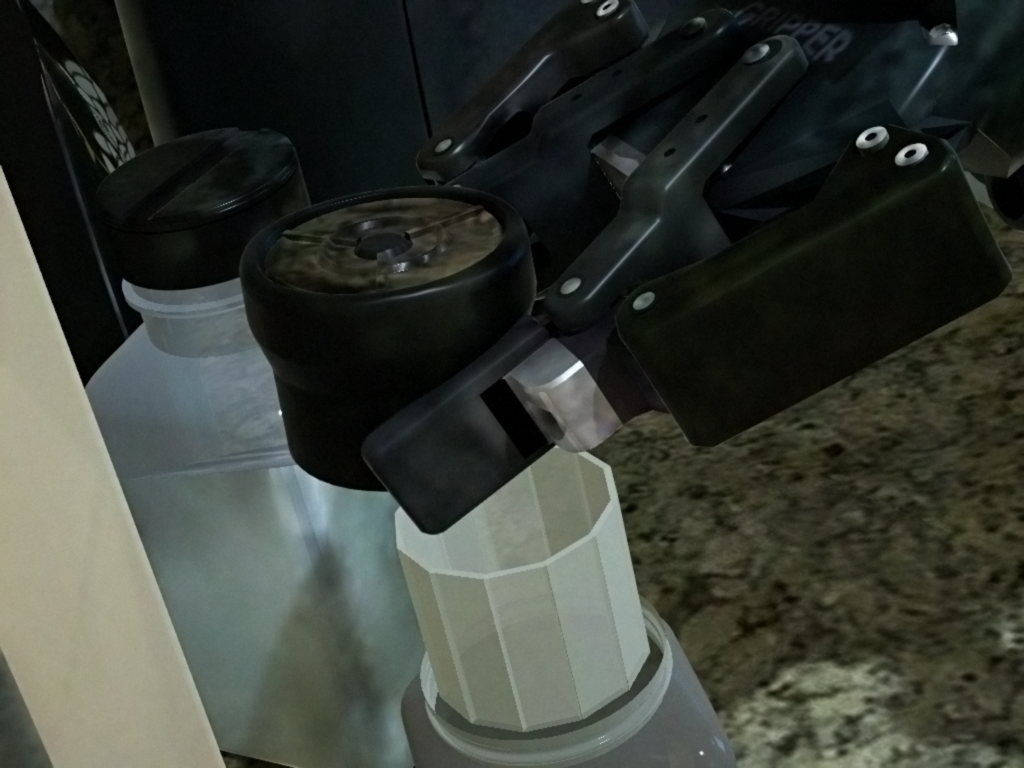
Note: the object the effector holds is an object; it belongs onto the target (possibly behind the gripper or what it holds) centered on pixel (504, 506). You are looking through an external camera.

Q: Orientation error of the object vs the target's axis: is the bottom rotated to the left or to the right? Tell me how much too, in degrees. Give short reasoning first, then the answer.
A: Bottom at (413, 427)
30 mm back along its center line: (390, 282)
If it were straight, that would be at (375, 287)
The difference has a component of 15.5 px to the right
At about 5.63 px/mm, that's 15.5 / 5.63 = 2.8 mm
Its upper end leans asin(2.8 / 30) = 5° that way, so its bottom points to the left
Final answer: 5 deg left
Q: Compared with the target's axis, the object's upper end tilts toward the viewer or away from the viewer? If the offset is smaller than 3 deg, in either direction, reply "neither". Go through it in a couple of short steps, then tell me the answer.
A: If it were straight, the object would be seen about 59° from end-on
It's seen about 61° from end-on
Its upper end leans 61 - 59 = 2° away from the viewer, so its bottom points toward the viewer
Final answer: neither
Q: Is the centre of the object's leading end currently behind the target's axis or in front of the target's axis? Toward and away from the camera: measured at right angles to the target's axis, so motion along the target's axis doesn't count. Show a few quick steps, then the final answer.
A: Bottom at (413, 427), target at (504, 506)
Gap along the axis ≈ 9.1 mm
Pushed straight on, it lands at (424, 467)
Its miss has a component of 57.5 px away from the viewer
Scale that way ≈ 2.98 px/mm
Offset = 57.5 / 2.98 = 19.3 mm
Final answer: Behind
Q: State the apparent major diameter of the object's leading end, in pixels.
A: 252
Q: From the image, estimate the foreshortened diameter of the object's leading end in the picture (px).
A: 122
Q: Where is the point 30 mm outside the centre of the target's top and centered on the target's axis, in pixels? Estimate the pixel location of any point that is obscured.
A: (469, 365)
